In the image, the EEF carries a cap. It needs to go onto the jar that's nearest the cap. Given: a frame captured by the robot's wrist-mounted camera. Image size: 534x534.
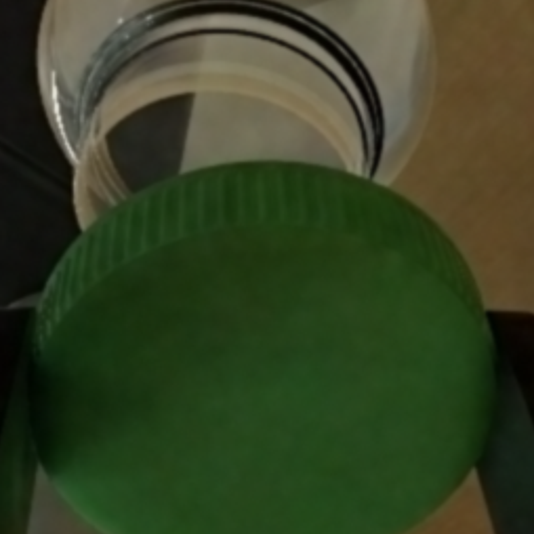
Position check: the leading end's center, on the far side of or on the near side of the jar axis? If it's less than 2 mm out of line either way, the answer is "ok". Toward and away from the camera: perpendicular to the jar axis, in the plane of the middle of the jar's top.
Near side
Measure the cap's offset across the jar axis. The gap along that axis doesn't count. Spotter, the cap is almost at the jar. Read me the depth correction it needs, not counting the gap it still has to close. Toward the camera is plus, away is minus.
-3 mm
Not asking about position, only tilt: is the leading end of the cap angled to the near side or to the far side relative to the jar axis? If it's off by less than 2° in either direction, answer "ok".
Far side
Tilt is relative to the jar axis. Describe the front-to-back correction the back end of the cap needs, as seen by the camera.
Leaning away from the camera
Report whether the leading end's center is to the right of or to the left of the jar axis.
Right
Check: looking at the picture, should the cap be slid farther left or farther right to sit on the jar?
Farther left
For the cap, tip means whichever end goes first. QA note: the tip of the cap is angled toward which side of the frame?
Left
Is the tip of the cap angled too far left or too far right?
Too far left
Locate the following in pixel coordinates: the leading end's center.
[261, 353]
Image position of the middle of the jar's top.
[218, 209]
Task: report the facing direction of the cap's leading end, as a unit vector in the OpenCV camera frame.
[-0.06, -0.46, 0.89]
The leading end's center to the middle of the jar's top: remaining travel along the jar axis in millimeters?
34 mm
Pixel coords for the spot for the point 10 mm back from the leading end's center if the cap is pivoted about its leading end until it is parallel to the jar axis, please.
[257, 413]
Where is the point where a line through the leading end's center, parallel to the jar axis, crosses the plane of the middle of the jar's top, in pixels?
[271, 197]
